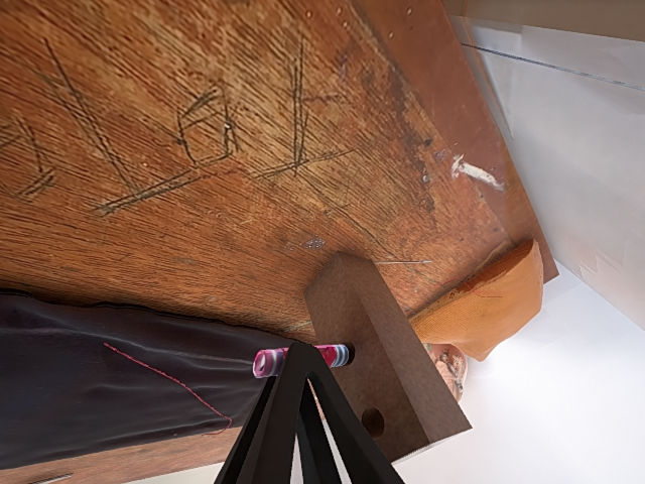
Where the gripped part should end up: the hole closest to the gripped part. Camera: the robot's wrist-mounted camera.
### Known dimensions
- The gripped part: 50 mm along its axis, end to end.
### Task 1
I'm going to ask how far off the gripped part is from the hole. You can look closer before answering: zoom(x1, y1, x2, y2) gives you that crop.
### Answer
zoom(230, 280, 370, 420)
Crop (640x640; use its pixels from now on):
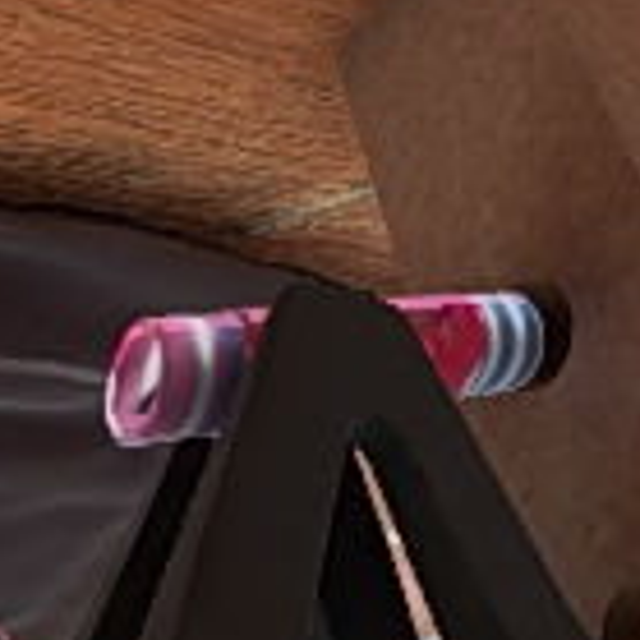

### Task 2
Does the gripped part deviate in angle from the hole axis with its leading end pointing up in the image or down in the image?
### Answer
up

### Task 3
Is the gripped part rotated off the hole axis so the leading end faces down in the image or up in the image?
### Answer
up

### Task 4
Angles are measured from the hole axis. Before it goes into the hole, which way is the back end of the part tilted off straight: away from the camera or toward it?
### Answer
The back end is tilted 2° toward the camera.

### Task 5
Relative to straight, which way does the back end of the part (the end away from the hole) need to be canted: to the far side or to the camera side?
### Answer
Far side
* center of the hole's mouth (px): (531, 333)
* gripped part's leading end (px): (510, 339)
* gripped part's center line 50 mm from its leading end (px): (132, 382)
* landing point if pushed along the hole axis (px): (530, 339)
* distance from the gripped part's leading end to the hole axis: 1 mm
